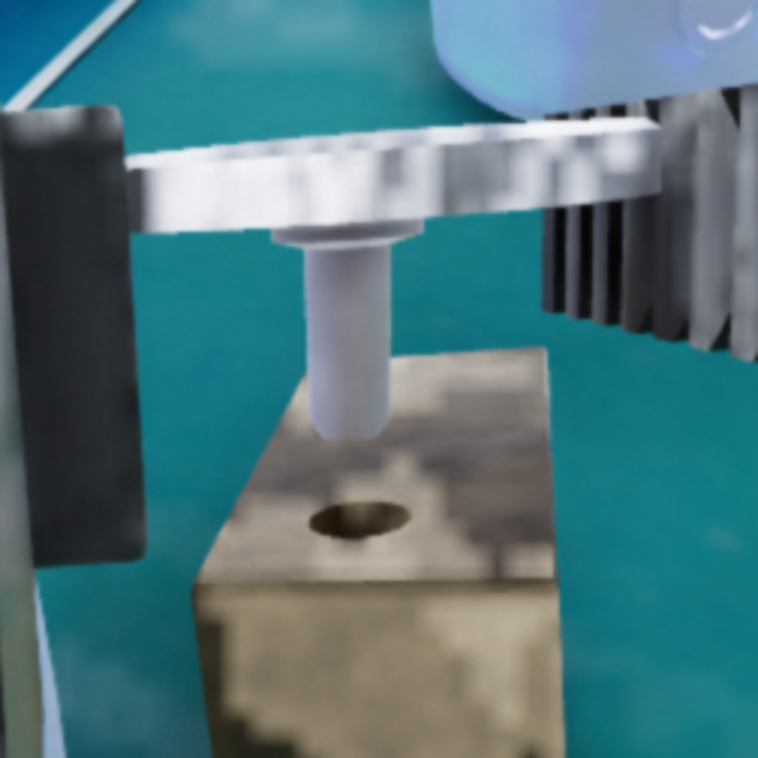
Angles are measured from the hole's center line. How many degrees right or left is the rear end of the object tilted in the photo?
4° right.
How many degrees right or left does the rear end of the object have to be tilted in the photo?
4° left.
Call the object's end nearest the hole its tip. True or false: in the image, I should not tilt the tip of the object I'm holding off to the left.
True
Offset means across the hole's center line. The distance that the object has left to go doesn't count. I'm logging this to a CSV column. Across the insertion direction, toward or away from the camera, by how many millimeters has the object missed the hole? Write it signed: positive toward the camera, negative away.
-1.9
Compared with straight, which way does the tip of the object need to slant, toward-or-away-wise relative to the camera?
Away from the camera
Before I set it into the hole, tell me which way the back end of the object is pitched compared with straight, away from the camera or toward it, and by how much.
Away from the camera by 6°
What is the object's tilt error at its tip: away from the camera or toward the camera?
The tip is off by 6° toward the camera.
